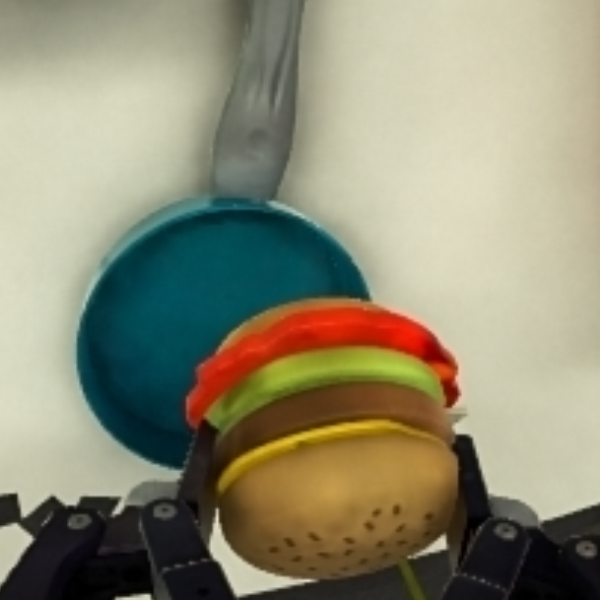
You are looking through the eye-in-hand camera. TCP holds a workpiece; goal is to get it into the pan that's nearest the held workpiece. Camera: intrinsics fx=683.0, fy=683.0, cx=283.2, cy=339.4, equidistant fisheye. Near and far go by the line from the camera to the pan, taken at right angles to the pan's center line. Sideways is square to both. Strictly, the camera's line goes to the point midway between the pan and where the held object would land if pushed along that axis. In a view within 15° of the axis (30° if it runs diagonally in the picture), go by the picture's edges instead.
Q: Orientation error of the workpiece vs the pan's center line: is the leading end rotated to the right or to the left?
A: Right
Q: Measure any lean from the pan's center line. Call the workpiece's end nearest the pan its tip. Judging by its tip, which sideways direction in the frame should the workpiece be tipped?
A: Left
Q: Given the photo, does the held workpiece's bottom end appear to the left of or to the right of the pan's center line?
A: Right
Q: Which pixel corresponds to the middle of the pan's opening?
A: [230, 353]
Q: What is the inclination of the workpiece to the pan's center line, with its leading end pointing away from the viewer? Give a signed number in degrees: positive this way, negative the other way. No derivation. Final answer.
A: -21
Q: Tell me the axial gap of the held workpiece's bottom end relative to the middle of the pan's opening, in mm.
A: 47.2
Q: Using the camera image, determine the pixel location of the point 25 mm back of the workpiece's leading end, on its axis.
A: [325, 428]
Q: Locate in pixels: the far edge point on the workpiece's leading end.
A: [336, 400]
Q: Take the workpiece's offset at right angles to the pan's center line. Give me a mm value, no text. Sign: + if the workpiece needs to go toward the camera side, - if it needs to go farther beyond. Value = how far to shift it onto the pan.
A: -15.7
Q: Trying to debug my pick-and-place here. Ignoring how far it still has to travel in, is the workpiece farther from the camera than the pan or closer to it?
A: Closer
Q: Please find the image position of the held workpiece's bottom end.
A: [311, 356]
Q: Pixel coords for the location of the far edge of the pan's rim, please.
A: [282, 454]
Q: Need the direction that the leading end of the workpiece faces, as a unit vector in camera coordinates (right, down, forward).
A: [-0.14, -0.80, 0.59]
